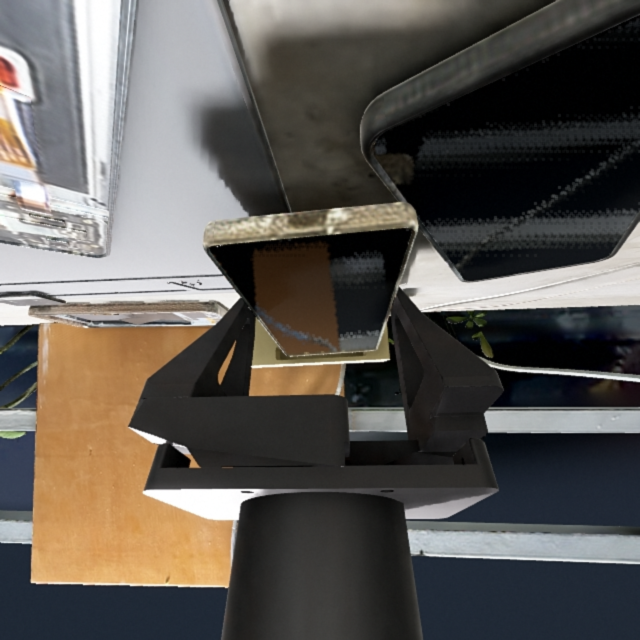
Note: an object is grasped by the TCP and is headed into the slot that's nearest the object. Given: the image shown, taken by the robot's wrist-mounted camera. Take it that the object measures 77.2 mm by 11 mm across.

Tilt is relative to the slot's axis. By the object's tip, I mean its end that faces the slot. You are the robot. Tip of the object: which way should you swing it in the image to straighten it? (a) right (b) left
b
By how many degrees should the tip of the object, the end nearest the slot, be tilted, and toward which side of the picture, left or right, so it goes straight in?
3° to the left
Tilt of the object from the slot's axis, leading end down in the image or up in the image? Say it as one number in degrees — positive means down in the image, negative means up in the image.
10
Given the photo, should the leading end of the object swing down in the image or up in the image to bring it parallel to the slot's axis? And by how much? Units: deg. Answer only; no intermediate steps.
10° up
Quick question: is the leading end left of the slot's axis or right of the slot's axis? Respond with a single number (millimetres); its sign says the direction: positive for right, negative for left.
9.2
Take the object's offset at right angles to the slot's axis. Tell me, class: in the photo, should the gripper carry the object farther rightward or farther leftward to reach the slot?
It should carry it farther leftward.
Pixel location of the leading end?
[331, 348]
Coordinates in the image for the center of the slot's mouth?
[320, 351]
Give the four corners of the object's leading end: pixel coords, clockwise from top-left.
[288, 345], [374, 339], [375, 351], [288, 357]
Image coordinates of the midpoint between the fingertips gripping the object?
[321, 296]
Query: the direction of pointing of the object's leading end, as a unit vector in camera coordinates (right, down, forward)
[0.08, 0.34, 0.94]
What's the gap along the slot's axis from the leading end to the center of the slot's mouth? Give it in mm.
Can't tell exactly when looking along the axis: about 0 to 16 mm. A look from the side would help.
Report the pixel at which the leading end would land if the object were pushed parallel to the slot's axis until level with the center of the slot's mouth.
[331, 348]
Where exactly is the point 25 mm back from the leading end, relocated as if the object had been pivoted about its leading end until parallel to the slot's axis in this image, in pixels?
[331, 345]
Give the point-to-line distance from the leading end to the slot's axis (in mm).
9.3
